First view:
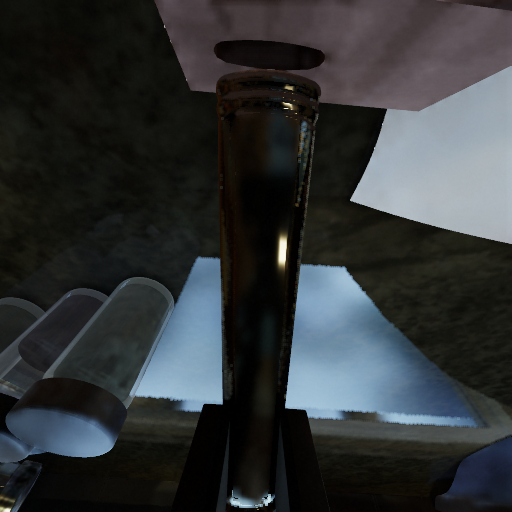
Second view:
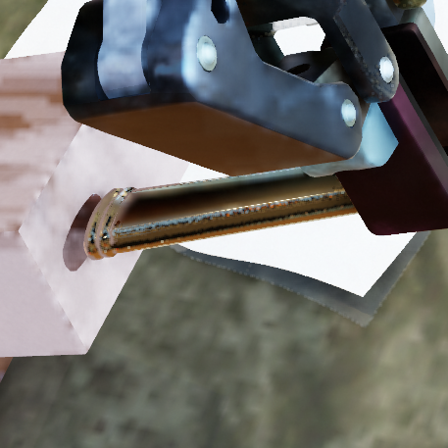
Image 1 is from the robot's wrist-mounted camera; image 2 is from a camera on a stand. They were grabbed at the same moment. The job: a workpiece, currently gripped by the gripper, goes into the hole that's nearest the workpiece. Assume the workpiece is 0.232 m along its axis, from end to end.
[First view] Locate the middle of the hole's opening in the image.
[269, 56]
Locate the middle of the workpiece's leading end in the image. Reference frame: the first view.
[269, 76]
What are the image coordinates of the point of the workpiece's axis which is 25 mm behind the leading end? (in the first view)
[263, 203]
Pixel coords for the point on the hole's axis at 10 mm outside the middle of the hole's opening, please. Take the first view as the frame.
[266, 110]
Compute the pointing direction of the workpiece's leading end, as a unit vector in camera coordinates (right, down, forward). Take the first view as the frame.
[0.04, -0.99, -0.14]
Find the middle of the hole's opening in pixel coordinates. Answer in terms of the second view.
[84, 232]
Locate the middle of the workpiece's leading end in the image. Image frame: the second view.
[97, 225]
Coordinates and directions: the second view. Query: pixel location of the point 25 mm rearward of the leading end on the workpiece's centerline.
[186, 212]
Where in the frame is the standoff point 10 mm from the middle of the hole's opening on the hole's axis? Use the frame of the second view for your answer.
[120, 229]
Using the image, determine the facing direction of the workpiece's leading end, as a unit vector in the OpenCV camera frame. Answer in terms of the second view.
[-0.79, 0.11, 0.60]
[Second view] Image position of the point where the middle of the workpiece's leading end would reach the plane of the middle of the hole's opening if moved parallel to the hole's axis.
[81, 226]
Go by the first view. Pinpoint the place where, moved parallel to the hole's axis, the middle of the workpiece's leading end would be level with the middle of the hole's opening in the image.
[270, 51]
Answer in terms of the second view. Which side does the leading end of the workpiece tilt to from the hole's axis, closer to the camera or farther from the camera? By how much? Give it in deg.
2° farther
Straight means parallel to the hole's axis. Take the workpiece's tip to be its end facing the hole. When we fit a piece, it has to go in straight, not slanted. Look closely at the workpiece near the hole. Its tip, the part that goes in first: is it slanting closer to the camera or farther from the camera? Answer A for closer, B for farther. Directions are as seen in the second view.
B
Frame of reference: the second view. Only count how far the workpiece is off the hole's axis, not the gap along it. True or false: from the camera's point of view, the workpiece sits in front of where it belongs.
True
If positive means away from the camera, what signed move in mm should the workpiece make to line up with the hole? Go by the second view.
+1.1 mm
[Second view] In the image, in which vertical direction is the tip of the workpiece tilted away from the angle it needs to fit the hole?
Down
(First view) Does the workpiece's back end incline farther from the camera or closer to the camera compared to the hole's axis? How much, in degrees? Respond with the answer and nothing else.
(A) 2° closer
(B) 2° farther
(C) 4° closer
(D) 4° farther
C
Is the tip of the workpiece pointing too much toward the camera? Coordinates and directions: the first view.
No
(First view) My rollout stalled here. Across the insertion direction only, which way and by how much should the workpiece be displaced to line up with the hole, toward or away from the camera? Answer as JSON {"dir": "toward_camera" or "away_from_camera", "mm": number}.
{"dir": "away_from_camera", "mm": 1.7}
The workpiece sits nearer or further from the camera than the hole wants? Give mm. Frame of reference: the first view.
Nearer, 1.7 mm.
